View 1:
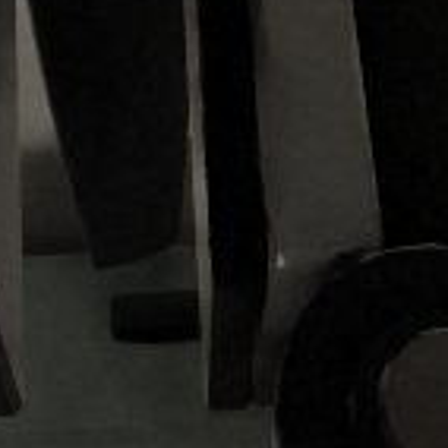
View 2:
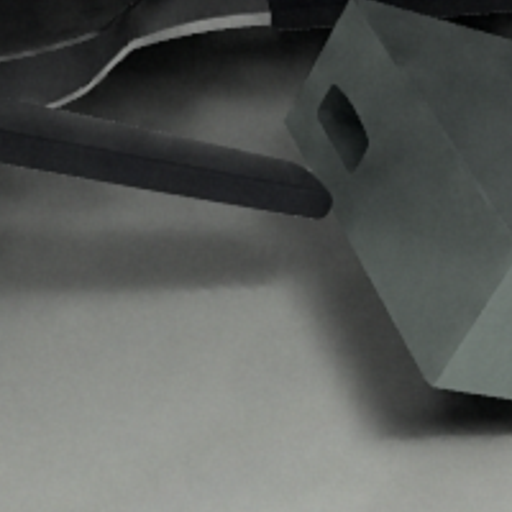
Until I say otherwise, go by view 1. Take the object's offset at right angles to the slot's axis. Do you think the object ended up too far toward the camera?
No

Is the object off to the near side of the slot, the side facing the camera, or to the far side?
far

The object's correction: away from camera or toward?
Toward the camera.

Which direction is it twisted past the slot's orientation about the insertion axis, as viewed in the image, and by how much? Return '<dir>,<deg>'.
counterclockwise,14

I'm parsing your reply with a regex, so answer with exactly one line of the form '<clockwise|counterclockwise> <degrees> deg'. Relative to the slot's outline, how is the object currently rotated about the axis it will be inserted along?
counterclockwise 14 deg

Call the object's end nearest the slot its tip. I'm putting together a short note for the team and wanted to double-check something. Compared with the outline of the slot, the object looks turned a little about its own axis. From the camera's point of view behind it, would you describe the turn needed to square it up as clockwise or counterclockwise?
Clockwise

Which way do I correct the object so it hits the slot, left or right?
right

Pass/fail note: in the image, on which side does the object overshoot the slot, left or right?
Left
